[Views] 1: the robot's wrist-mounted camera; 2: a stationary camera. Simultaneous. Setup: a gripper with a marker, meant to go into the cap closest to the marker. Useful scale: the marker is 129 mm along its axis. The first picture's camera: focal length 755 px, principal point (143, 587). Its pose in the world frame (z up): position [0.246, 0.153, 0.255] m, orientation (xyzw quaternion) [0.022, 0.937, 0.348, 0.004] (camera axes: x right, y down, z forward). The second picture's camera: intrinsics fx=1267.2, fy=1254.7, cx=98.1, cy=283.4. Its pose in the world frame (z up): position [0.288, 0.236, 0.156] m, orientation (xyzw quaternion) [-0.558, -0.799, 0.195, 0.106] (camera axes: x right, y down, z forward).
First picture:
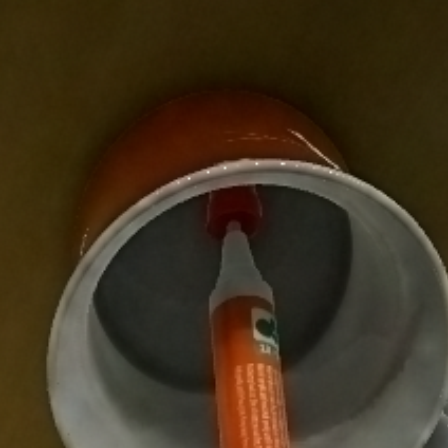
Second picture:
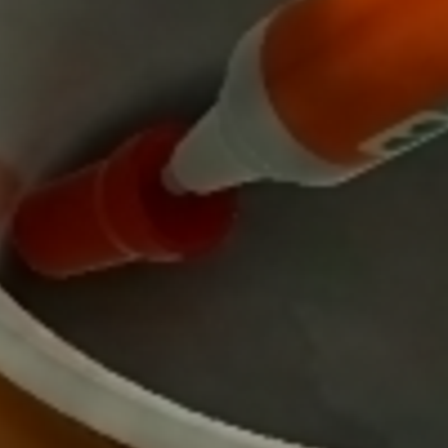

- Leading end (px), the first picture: (233, 224)
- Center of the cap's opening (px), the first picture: (234, 226)
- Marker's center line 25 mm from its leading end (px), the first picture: (240, 299)
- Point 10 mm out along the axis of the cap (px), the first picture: (236, 259)
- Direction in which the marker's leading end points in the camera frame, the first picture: [-0.04, -0.95, 0.32]
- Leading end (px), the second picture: (173, 180)
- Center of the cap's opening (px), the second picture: (184, 189)
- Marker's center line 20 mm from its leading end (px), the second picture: (274, 119)
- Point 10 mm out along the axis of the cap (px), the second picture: (243, 170)
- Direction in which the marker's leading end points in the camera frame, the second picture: [-0.43, 0.23, 0.87]
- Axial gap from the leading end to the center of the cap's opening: 0.001 m
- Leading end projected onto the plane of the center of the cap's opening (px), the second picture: (167, 182)
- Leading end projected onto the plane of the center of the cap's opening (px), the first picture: (233, 220)
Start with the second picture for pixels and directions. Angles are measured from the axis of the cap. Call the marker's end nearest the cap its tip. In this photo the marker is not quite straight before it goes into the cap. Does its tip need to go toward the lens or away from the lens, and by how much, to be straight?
Toward the lens, 7°
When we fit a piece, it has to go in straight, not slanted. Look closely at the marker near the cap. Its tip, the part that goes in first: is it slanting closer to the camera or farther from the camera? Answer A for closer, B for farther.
B
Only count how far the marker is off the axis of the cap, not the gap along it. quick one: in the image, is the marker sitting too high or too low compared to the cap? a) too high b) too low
a
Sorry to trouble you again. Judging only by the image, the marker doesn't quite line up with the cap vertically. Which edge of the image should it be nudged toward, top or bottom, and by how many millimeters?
Bottom, 1 mm
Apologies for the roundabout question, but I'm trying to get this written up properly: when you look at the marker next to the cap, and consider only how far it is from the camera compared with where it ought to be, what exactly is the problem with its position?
It's too close to the camera
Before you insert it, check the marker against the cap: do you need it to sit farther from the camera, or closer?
Farther
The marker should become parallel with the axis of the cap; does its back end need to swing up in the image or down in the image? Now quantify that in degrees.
8° down
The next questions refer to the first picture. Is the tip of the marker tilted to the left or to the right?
The tip is tilted to the left.
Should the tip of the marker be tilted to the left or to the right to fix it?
The tip should be tilted to the right.
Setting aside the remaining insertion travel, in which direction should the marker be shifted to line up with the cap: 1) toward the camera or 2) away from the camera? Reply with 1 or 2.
2
